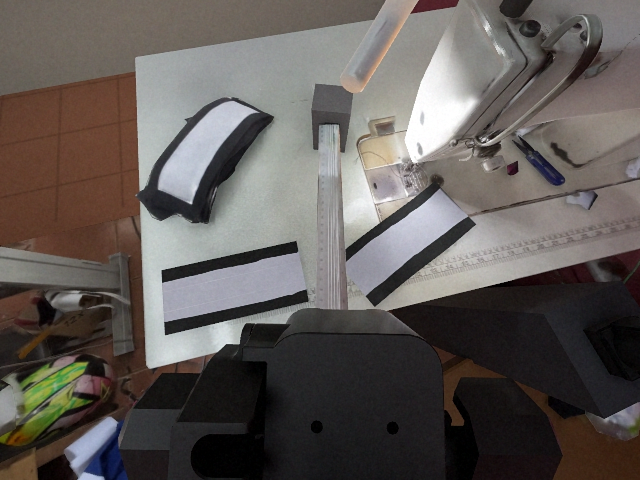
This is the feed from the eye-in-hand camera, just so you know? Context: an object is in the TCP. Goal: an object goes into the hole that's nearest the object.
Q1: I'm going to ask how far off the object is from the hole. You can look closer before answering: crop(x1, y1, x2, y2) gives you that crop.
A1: crop(290, 100, 390, 200)
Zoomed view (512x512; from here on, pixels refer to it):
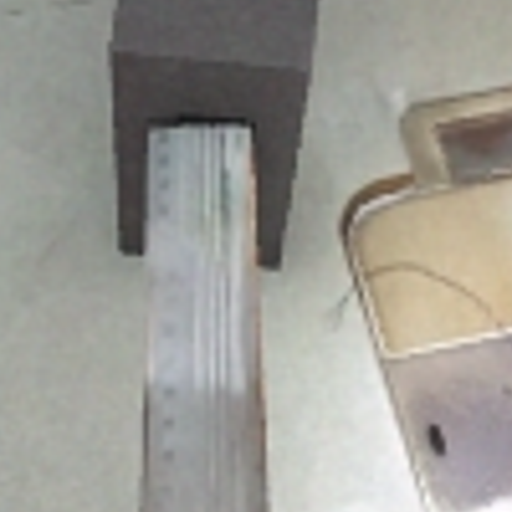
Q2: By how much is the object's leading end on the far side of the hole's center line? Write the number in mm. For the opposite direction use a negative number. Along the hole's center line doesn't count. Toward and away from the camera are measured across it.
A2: 0
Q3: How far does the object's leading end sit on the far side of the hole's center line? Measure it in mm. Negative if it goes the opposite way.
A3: 0
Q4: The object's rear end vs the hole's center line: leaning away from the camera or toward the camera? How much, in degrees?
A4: toward, 14°
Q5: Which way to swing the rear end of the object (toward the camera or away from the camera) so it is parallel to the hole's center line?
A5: away
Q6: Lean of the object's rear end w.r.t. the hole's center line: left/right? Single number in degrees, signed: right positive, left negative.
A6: 5
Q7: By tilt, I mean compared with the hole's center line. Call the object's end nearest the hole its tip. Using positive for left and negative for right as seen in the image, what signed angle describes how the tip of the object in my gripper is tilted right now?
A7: 5°
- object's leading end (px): (199, 128)
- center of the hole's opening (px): (201, 121)
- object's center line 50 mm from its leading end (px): (201, 250)
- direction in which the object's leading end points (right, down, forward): [0.01, -0.88, 0.47]
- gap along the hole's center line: 2 mm
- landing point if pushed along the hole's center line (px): (200, 121)
